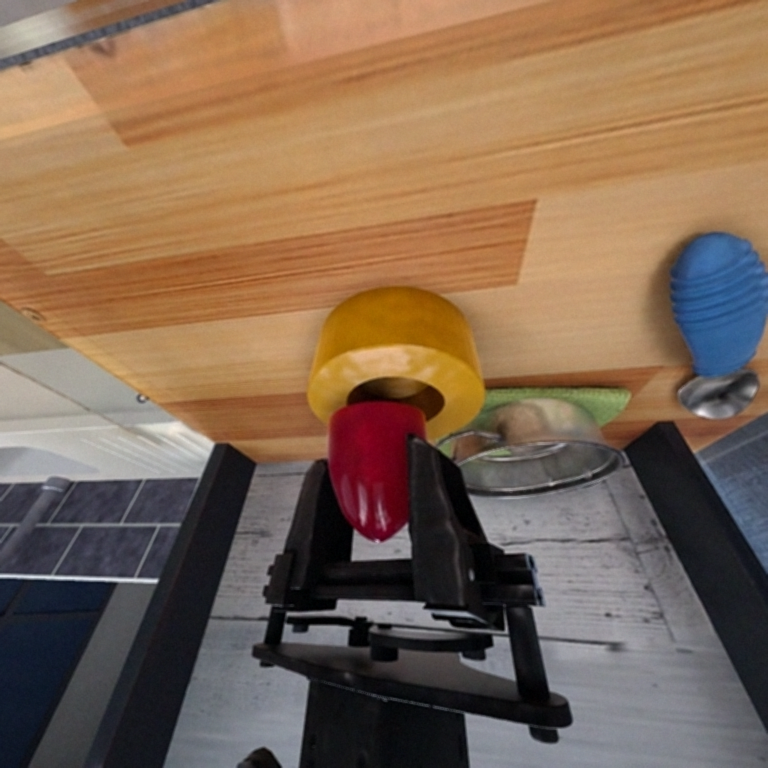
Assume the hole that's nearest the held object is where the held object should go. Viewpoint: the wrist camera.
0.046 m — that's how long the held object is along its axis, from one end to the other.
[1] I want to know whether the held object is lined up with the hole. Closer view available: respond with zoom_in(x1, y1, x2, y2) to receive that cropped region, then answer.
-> zoom_in(240, 310, 520, 590)
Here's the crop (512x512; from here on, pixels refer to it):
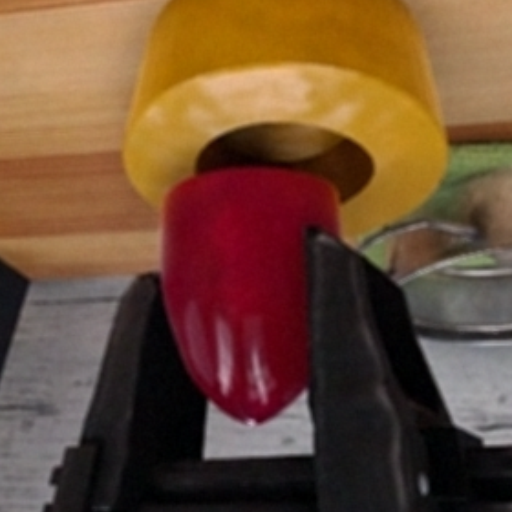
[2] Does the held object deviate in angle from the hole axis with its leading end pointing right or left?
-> left
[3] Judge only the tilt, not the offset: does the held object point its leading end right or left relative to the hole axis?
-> left
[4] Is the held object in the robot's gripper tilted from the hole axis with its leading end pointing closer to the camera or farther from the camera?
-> closer
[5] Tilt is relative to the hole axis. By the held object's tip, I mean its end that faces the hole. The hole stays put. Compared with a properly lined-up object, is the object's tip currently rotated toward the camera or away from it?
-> The tip is rotated 7° toward the camera.
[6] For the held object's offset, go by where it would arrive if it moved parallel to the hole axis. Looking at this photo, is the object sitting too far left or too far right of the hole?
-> It's sitting too far left.
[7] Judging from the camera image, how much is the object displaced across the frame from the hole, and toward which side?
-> 7.9 mm toward the left
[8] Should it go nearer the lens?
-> Yes
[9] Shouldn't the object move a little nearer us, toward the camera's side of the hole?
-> Yes
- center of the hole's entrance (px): [283, 177]
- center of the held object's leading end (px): [250, 204]
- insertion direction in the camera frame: [0.03, -0.80, 0.60]
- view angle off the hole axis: 58°
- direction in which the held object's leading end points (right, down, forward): [-0.06, -0.87, 0.49]
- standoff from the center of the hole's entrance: 6.1 mm
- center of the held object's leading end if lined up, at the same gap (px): [283, 199]
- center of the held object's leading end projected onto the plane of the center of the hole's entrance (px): [251, 182]
